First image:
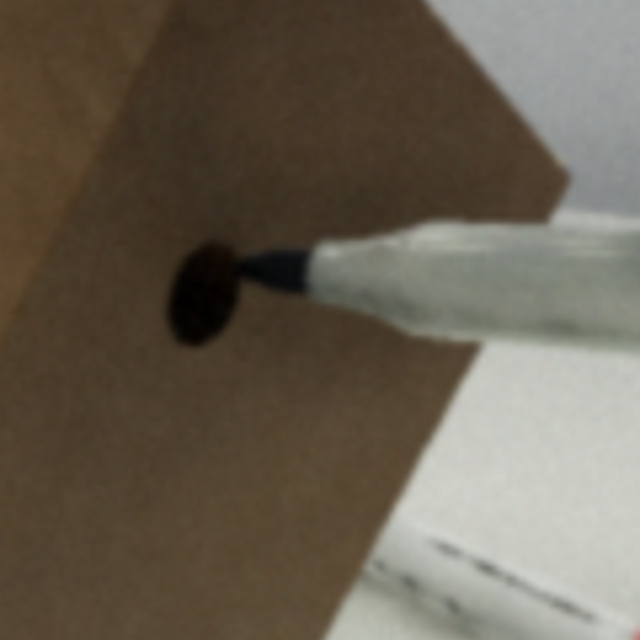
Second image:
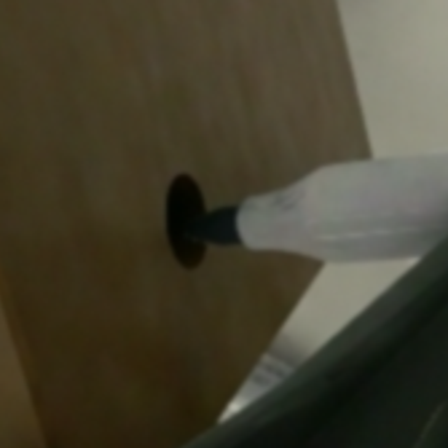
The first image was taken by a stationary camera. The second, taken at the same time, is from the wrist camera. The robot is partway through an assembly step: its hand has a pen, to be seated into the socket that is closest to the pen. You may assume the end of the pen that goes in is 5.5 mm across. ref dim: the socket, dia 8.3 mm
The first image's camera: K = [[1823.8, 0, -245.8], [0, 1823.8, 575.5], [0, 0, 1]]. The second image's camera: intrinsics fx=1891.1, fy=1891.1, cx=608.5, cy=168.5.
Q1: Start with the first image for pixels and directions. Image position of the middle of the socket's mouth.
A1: (205, 294)

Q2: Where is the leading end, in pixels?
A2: (235, 267)

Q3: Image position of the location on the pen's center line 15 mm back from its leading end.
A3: (425, 279)

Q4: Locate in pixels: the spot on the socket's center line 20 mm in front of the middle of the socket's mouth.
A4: (425, 362)

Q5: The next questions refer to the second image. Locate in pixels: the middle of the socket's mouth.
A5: (187, 221)

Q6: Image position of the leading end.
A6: (186, 230)

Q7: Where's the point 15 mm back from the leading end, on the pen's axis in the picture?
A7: (333, 214)

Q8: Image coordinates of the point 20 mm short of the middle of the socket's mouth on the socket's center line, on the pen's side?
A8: (409, 199)

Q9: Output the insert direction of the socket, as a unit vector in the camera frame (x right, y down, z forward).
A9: [-0.97, 0.10, 0.21]

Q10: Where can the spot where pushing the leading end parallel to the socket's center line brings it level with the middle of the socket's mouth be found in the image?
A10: (174, 231)

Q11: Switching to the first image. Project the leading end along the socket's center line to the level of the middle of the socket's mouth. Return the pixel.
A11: (224, 263)

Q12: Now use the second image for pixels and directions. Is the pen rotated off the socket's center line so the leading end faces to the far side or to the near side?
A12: Far side

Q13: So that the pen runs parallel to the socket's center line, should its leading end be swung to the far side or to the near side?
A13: Near side

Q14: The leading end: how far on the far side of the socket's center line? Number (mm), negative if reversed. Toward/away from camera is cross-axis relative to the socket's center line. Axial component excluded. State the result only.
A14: -2.7

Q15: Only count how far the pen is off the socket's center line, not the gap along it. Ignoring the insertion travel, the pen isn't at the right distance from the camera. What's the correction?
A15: Move it farther from the camera.
